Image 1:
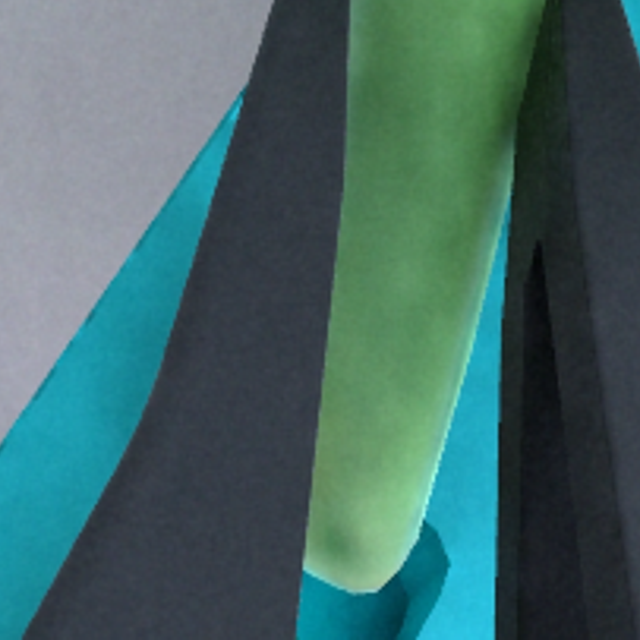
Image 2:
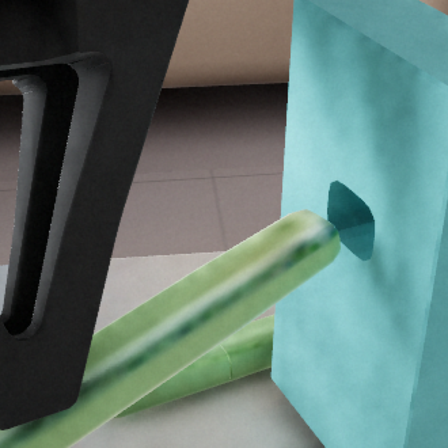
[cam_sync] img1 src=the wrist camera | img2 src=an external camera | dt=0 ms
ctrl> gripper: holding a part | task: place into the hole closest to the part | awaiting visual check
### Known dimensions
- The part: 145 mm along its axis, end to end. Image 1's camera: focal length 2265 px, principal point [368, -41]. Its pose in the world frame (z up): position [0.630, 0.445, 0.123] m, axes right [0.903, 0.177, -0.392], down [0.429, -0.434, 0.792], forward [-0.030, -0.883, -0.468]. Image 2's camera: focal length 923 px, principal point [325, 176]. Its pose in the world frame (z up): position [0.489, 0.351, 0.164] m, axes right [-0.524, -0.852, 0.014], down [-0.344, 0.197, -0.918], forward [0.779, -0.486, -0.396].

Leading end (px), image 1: [330, 537]
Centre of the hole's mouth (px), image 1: [333, 558]
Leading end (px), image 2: [324, 228]
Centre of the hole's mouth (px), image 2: [350, 220]
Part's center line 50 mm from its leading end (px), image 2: [133, 355]
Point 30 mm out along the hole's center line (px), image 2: [229, 252]
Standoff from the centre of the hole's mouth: 8 mm
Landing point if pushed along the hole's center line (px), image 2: [353, 221]
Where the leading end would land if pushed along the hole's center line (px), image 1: [316, 555]
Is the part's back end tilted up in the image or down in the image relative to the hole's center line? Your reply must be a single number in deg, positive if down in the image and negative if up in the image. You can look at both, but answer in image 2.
16
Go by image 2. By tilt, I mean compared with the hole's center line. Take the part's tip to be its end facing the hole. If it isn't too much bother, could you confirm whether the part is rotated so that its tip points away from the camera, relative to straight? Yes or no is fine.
Yes
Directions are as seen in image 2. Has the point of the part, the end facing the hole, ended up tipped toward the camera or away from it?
Away from it
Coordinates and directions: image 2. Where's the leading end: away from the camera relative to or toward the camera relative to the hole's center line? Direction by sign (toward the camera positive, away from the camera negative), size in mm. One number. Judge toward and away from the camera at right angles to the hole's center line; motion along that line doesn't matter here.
1
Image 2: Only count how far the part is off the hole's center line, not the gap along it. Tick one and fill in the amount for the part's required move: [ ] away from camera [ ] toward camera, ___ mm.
Away from camera, 1 mm
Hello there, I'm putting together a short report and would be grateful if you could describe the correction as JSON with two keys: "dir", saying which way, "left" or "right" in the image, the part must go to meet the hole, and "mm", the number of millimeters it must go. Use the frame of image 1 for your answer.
{"dir": "right", "mm": 2}
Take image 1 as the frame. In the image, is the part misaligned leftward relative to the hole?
Yes
